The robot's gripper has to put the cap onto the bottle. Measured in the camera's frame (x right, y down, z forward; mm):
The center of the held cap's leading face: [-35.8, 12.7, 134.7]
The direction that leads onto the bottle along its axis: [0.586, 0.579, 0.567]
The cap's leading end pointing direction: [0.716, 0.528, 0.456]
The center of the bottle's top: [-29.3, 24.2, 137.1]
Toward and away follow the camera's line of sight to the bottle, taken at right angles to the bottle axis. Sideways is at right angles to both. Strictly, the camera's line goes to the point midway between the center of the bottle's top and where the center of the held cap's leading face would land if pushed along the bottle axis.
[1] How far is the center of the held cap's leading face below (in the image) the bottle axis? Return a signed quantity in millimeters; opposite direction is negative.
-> -5.1
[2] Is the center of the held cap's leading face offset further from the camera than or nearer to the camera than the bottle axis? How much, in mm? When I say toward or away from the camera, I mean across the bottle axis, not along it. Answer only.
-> 3.9 mm further
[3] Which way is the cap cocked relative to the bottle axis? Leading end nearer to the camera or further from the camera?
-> nearer
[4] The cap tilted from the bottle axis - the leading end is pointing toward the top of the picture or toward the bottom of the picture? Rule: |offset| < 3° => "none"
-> up
